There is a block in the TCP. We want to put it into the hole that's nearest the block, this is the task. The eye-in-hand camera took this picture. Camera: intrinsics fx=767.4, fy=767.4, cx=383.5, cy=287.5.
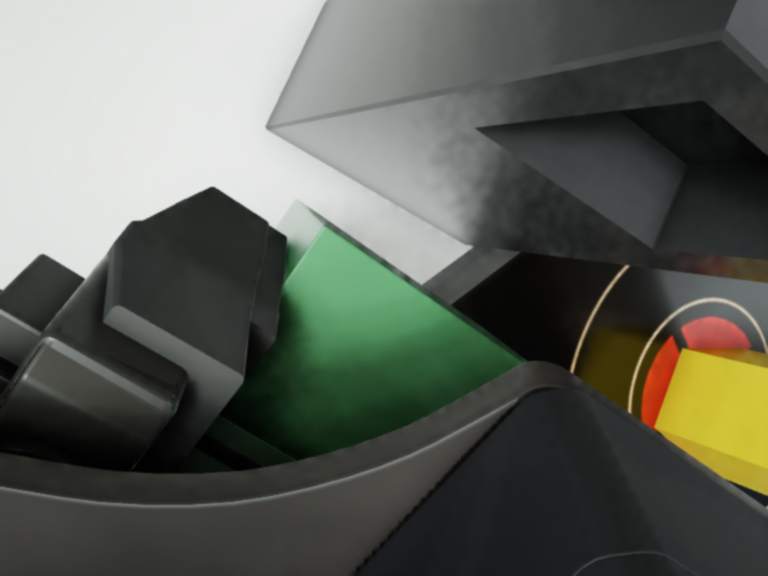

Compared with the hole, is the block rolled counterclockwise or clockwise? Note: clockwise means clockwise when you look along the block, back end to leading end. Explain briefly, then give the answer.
Across its leading end, its midline runs from x=307, y=208 to x=524, y=358
Matched to the hole, that would run from x=313, y=213 to x=512, y=350
So it's rolled about 12° counterclockwise
Final answer: counterclockwise
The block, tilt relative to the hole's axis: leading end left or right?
right
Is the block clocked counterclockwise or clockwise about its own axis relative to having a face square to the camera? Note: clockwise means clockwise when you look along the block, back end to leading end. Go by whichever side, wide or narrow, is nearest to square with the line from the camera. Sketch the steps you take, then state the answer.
Across its leading end, its midline runs from x=307, y=208 to x=524, y=358
Square to the camera, that would run from x=308, y=208 to x=534, y=366
So it's rolled about 18° clockwise
Final answer: clockwise
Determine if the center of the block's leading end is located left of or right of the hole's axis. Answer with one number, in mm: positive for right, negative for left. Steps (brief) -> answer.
Leading end at x=421, y=287, hole at x=671, y=194
Gap along the axis ≈ 24.4 mm
Pushed straight in, it lands at x=492, y=127
Its miss has a component of 190.1 px left
Scale that way ≈ 7.49 px/mm
Offset = 190.1 / 7.49 = 25.4 mm
Final answer: -25.4
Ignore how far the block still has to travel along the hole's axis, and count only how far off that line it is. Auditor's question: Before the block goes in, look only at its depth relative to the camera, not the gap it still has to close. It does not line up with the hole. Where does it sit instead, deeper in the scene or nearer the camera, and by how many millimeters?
Deeper in the scene, 0.9 mm
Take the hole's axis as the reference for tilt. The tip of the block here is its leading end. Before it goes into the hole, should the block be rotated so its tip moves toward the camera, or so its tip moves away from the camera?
It should be rotated so its tip moves away from the camera.
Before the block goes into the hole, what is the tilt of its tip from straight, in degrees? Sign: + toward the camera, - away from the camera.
+6°
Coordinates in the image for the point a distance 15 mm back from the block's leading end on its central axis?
x=358, y=377
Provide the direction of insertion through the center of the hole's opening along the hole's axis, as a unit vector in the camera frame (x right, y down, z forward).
[0.41, -0.91, 0.09]
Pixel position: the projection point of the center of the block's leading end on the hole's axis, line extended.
x=599, y=363
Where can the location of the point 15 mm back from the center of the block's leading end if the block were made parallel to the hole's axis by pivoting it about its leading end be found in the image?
x=375, y=388
